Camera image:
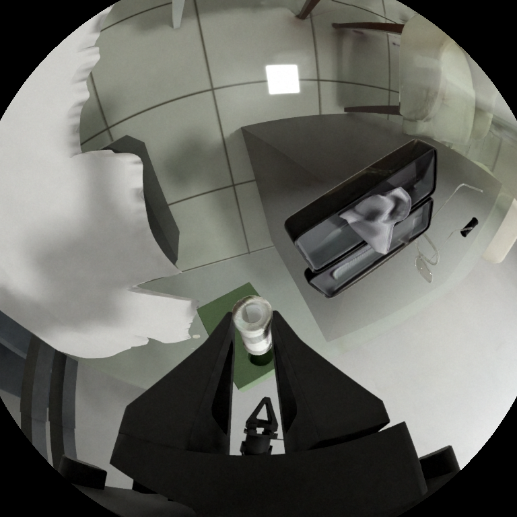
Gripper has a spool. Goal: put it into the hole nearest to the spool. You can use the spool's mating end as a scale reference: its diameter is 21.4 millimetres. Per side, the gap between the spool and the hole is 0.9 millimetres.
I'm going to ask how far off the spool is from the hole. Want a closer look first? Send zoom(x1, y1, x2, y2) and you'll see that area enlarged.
zoom(200, 300, 320, 420)
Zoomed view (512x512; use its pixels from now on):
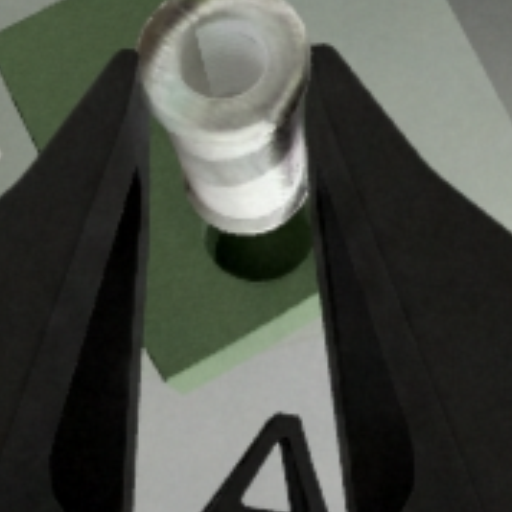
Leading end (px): (247, 175)
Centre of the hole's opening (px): (259, 227)
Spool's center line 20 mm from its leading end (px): (237, 137)
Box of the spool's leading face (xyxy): [184, 117, 310, 235]
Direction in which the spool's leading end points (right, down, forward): [0.07, 0.64, 0.76]
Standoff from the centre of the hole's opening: 32 mm
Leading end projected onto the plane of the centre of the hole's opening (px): (261, 228)
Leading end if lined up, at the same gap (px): (244, 174)
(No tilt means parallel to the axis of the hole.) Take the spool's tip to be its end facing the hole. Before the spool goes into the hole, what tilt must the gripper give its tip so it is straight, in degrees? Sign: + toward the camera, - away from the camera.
+3.6°
